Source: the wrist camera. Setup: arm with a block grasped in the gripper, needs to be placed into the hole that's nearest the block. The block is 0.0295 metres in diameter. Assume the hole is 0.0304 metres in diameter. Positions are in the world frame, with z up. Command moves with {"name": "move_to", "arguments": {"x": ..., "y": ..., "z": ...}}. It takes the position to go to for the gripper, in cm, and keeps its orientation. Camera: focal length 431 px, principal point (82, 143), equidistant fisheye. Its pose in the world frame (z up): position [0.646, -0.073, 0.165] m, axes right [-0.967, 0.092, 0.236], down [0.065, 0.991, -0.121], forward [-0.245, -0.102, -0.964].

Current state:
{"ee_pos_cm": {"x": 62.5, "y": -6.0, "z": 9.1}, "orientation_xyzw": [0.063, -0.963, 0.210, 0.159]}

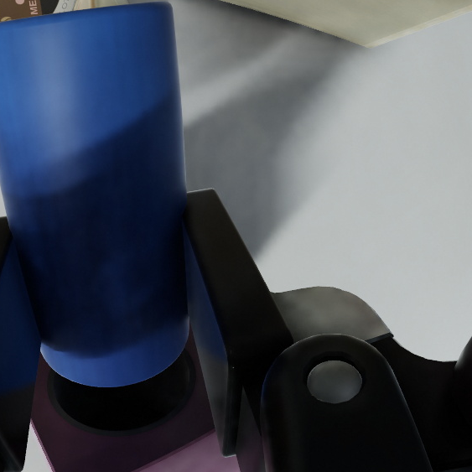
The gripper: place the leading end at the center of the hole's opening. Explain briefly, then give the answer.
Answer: Now at {"x": 62.5, "y": -6.0, "z": 9.1}
Move by {"x": -0.3, "y": 1.4, "z": -0.8}
x: 62.5 - 0.3 = 62.2
y: -6.0 + 1.4 = -4.6
z: 9.1 - 0.8 = 8.3
So: {"name": "move_to", "arguments": {"x": 62.2, "y": -4.6, "z": 8.3}}
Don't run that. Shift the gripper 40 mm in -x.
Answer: {"name": "move_to", "arguments": {"x": 58.5, "y": -6.0, "z": 9.1}}
